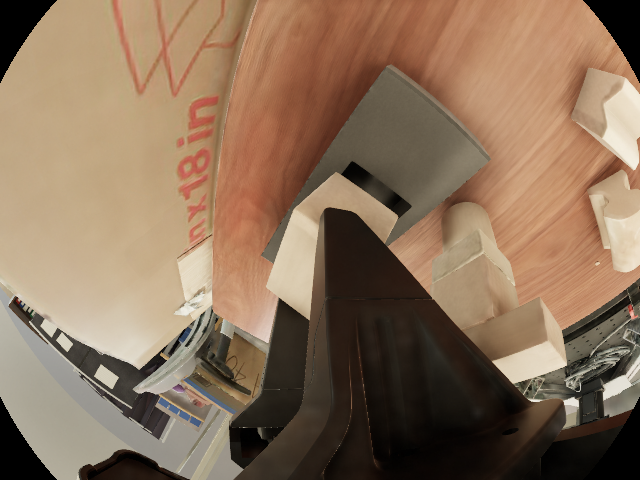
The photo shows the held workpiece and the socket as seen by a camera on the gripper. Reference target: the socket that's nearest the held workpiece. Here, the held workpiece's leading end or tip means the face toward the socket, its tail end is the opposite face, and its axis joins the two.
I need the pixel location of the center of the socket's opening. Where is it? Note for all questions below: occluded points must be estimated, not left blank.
(343, 226)
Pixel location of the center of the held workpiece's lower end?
(338, 237)
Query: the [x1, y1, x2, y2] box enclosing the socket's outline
[290, 160, 412, 271]
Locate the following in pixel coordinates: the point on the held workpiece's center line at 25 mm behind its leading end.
(309, 273)
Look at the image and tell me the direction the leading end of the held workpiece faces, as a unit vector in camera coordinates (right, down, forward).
[0.50, -0.59, 0.63]
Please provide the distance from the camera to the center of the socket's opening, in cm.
12.0 cm
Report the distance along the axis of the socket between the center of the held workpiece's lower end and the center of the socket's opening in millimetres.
8.4 mm
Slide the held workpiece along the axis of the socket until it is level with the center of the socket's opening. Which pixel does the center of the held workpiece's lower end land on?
(342, 226)
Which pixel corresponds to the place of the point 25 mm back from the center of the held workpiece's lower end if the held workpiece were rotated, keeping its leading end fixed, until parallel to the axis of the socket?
(320, 278)
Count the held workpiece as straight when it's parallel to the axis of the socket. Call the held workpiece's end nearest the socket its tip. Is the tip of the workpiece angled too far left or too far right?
Too far right
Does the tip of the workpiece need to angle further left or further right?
Further left
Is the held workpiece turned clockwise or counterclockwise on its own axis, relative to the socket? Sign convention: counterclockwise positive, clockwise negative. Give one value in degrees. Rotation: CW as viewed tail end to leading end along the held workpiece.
7.9
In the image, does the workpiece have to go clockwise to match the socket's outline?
Yes.
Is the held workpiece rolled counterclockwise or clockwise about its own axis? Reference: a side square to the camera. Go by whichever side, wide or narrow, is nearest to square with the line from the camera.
counterclockwise
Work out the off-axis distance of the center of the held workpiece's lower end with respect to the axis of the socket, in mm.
0.3 mm
